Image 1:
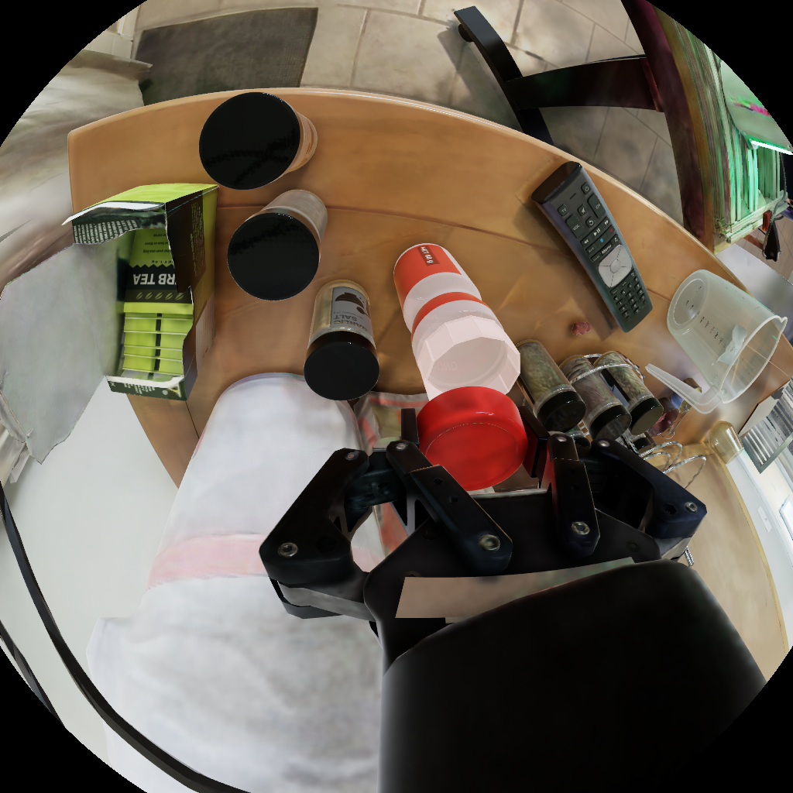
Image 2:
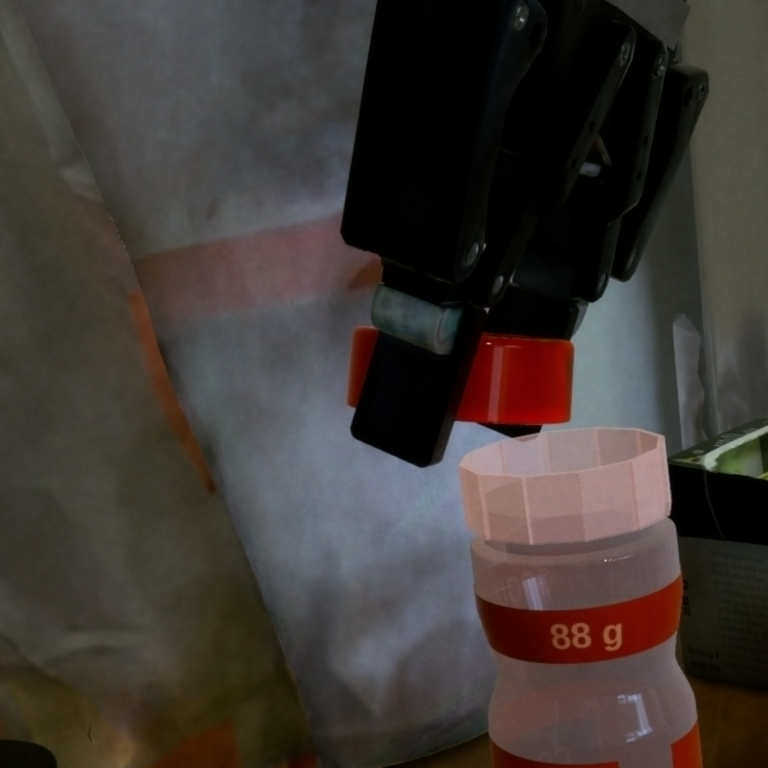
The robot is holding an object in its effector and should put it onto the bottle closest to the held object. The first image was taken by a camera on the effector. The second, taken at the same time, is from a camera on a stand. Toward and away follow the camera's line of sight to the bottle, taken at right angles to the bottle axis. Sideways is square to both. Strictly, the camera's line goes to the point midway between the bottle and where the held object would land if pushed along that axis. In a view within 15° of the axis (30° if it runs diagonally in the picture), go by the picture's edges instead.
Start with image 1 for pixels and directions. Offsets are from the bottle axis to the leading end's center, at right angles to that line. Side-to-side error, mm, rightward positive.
-12.6 mm
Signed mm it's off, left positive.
12.6 mm
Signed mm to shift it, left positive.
-12.6 mm
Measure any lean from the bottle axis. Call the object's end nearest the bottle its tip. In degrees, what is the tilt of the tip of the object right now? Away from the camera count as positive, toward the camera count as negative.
+11°
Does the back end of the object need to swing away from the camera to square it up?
Yes
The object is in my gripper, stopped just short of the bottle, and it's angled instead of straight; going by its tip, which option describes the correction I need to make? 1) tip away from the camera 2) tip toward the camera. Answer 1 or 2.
2
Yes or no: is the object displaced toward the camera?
No
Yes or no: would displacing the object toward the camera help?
Yes
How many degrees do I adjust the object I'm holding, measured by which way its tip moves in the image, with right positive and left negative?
-7°
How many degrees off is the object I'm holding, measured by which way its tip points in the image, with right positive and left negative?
7°
